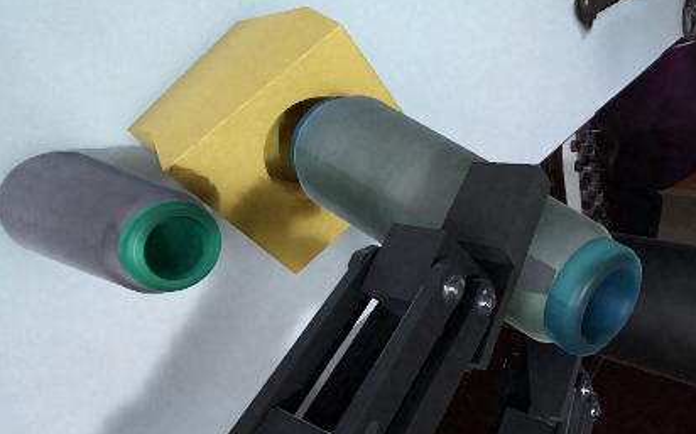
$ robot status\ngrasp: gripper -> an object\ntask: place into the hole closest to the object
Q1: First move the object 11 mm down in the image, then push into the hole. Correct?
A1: No. Swing the object's tail end 6° left and 4° down in the image, pivoting on its leading end. Then make that move, and push it straight in.
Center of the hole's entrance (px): (320, 149)
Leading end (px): (340, 147)
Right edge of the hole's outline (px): (370, 137)
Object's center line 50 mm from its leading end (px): (428, 199)
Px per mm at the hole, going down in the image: 2.4
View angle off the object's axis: 32°
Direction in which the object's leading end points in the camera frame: [-0.62, -0.34, 0.70]
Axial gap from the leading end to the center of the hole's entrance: 25 mm
